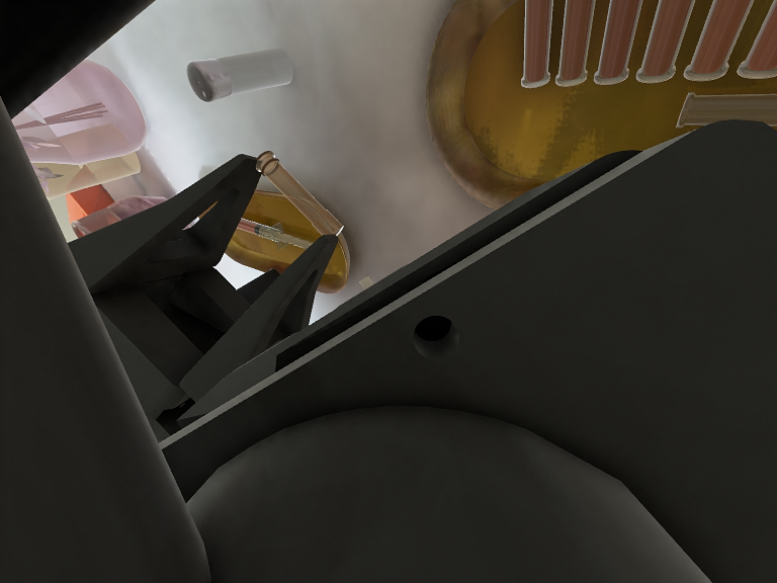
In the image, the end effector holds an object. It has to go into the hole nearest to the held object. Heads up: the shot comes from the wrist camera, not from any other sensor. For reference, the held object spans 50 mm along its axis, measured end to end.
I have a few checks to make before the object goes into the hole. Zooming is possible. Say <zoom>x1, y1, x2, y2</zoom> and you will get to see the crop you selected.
<zoom>290, 190, 400, 300</zoom>
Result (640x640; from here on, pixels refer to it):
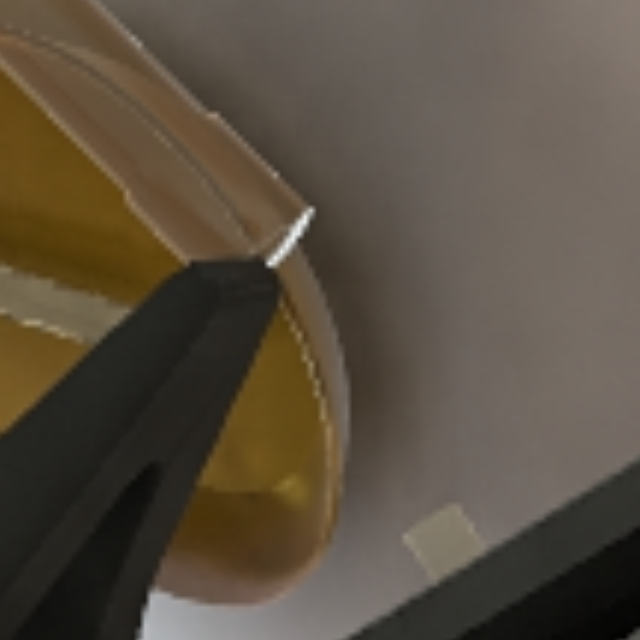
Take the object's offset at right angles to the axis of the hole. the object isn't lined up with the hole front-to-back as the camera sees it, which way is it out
forward, toward the camera
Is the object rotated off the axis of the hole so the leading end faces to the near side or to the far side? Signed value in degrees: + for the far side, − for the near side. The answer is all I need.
-4
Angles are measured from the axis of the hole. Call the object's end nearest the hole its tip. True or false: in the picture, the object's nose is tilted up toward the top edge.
True
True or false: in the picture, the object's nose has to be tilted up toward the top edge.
False
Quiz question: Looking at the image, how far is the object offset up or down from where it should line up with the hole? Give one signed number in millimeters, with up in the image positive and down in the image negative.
-6 mm
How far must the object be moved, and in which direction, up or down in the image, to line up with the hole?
6 mm up
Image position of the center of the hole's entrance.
(263, 251)
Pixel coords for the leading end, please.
(428, 515)
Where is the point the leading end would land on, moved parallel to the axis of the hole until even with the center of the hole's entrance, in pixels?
(184, 291)
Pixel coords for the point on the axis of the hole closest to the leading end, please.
(489, 461)
